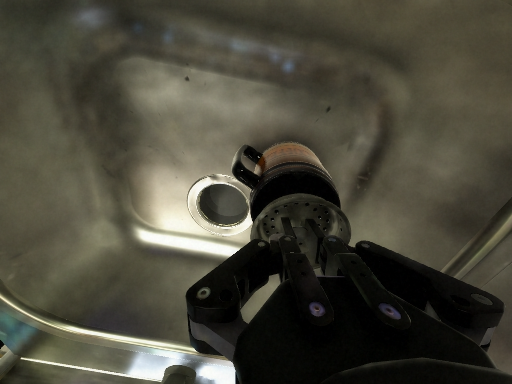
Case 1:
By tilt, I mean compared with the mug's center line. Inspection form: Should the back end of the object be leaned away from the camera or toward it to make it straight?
The back end should be leaned 4° toward the camera.

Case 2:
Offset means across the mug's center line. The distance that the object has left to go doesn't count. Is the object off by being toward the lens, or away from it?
Away from the lens, 6 mm.

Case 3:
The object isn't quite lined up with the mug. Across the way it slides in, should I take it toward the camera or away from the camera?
toward

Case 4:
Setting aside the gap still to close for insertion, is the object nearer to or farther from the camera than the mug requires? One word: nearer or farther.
farther
